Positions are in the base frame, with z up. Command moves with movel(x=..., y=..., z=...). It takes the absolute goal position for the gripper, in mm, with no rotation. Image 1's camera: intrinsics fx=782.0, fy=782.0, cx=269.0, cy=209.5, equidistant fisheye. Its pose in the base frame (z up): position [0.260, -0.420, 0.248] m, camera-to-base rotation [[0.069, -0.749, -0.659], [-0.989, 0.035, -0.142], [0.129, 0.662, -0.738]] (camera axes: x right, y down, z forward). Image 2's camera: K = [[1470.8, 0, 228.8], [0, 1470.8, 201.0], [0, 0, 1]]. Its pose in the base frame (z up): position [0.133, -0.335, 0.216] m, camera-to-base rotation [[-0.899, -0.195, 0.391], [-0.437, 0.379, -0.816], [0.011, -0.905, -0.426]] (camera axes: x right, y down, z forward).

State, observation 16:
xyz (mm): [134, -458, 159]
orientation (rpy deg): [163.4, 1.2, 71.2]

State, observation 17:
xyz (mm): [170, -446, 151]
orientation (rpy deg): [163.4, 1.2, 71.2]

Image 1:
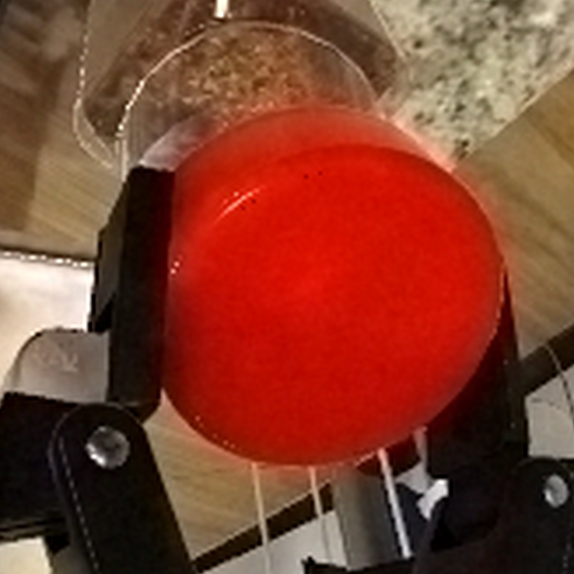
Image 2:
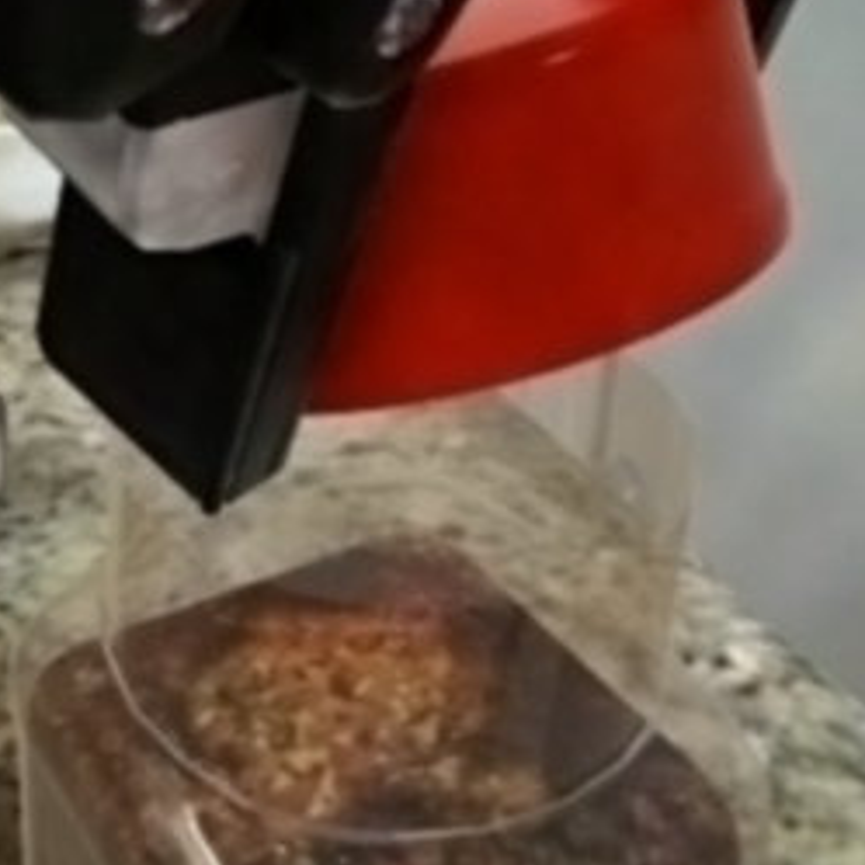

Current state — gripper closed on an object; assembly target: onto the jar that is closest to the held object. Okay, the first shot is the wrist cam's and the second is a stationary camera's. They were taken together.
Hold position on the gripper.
movel(x=170, y=-446, z=151)
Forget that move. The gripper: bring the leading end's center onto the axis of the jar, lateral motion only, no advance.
movel(x=172, y=-441, z=151)
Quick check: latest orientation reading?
[163.4, 1.2, 71.2]
